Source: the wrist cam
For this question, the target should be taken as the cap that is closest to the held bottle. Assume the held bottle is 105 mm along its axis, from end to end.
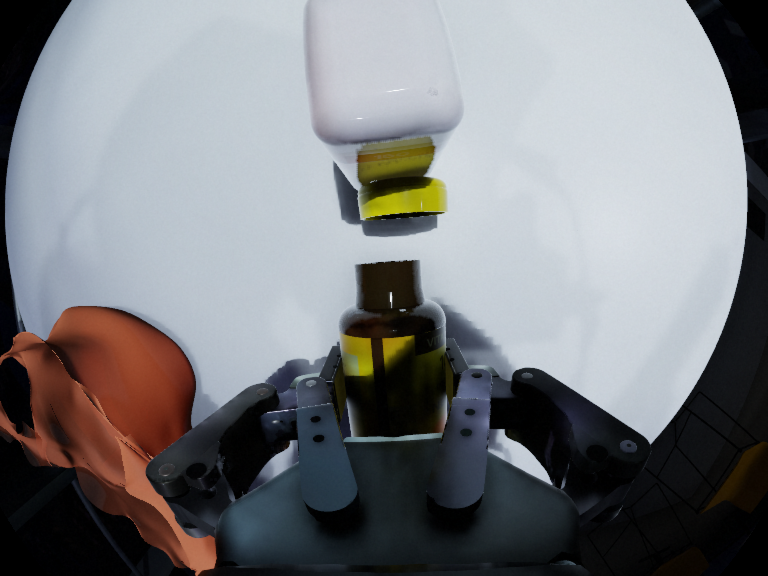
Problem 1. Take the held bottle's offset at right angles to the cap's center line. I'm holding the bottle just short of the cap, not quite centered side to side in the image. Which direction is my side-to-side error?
Leftward.
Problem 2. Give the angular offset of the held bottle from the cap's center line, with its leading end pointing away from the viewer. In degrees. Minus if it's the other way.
4.2
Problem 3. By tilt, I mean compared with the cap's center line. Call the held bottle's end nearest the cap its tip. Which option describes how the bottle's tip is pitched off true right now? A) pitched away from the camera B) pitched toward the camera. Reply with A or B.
A
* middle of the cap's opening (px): [404, 215]
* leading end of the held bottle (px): [387, 261]
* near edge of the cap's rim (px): [406, 212]
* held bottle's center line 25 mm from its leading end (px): [391, 315]
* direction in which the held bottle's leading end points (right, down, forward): [-0.07, -0.99, -0.10]
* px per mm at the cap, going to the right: 2.2
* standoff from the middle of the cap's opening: 20.2 mm
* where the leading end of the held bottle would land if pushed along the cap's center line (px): [383, 217]
